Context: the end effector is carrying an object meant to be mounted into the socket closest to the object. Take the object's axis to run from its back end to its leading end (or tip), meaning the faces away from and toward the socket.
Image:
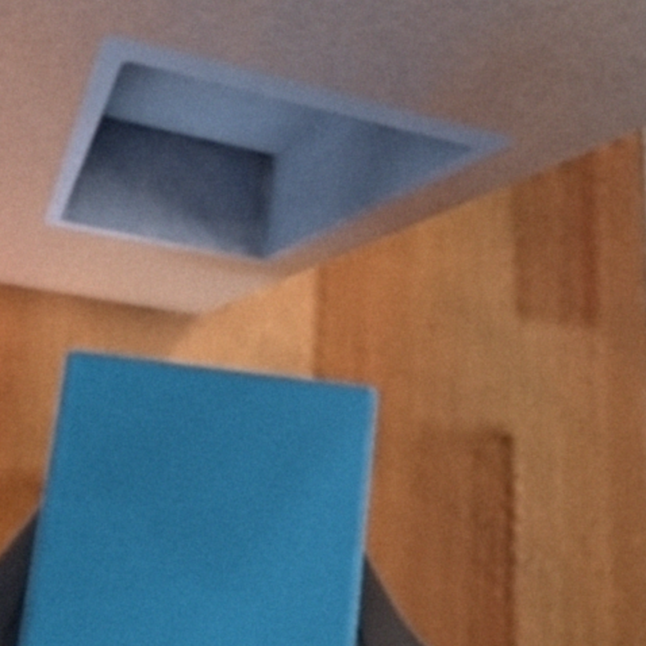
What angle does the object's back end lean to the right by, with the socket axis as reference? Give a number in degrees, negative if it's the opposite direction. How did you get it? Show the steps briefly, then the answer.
Leading end at (215, 382)
30 mm back along its center line: (185, 624)
If it were straight, that would be at (184, 625)
The difference has a component of 0.2 px to the right
At about 8.09 px/mm, that's 0.2 / 8.09 = 0.0 mm
Its back end leans asin(0.0 / 30) = 0° that way
Answer: 0
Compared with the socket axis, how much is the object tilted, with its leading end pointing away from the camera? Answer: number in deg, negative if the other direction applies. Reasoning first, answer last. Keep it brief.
Leading end at (215, 382)
30 mm back along its center line: (185, 624)
If it were straight, that would be at (184, 625)
The difference has a component of 0.7 px further from the camera
At about 1.9 px/mm, that's 0.7 / 1.9 = 0.4 mm
Its back end leans asin(0.4 / 30) = 1° that way, so its leading end points nearer to the camera
Answer: -1
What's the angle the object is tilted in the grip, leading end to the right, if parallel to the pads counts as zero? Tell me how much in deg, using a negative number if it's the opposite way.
1
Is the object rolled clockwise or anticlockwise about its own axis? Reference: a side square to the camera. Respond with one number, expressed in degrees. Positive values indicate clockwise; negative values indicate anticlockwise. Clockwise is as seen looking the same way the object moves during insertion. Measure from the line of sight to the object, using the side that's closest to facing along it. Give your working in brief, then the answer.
Across its leading end, its midline runs from (100, 367) to (329, 396)
Square to the camera, that would run from (100, 368) to (330, 396)
So it's rolled about 1° clockwise
Answer: 1
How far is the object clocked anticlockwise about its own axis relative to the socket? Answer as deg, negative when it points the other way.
14
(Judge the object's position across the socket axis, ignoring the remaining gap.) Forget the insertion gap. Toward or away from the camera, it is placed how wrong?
Too far away from the camera
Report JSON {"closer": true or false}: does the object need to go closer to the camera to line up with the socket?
{"closer": true}
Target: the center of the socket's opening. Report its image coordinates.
(217, 193)
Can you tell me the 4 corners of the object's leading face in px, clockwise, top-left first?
(65, 348), (380, 387), (300, 401), (120, 378)
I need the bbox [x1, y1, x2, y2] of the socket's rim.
[58, 58, 476, 259]
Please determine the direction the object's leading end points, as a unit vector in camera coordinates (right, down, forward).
[0.12, -0.98, 0.18]
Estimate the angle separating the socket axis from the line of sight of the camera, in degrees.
73
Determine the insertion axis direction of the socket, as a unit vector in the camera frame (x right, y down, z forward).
[0.12, -0.97, 0.19]
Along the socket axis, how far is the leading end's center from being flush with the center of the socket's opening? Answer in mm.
22.4 mm
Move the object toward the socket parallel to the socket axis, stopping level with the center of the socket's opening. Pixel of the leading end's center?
(236, 217)
